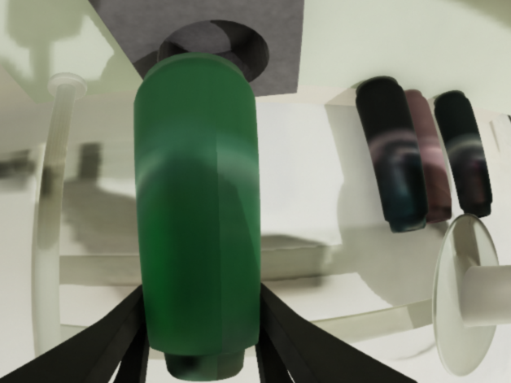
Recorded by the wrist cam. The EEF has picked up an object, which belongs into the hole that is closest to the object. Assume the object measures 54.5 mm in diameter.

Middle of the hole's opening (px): (213, 60)
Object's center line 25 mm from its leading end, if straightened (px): (195, 136)
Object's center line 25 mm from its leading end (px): (195, 134)
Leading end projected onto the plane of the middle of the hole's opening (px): (193, 61)
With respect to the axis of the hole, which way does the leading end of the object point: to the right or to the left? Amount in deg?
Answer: 0°
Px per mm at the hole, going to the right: 2.0
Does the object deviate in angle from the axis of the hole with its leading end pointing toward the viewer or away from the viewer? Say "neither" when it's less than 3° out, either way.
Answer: Away
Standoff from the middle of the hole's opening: 18 mm
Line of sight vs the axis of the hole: 49°
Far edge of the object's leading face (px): (196, 118)
